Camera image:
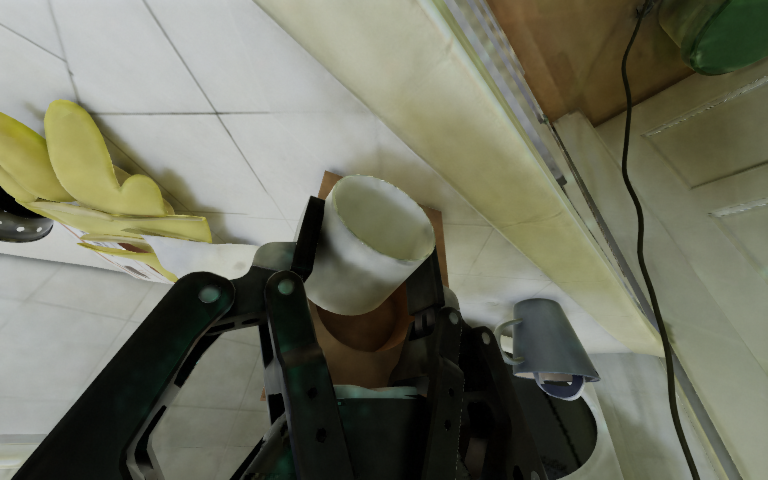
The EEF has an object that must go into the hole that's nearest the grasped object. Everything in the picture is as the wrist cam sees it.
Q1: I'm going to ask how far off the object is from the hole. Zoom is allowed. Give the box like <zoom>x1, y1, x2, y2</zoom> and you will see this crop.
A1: <zoom>180, 80, 510, 410</zoom>
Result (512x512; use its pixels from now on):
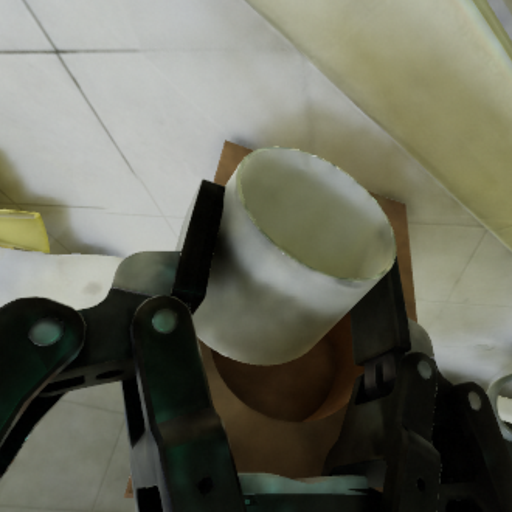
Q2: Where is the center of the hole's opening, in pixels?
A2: [295, 337]
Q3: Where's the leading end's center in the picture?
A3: [254, 294]
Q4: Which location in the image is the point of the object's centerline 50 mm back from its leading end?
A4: [319, 216]
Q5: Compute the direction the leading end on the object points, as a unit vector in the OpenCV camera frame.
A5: [-0.50, 0.55, 0.67]
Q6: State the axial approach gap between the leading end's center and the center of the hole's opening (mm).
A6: 7 mm
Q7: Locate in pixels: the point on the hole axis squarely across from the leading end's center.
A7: [301, 332]
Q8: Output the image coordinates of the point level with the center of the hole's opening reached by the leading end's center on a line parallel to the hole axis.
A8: [249, 300]
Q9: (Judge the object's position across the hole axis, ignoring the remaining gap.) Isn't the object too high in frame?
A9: Yes
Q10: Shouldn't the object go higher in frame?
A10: No
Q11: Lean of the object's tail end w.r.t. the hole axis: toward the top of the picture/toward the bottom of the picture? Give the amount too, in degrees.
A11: up, 7.2°
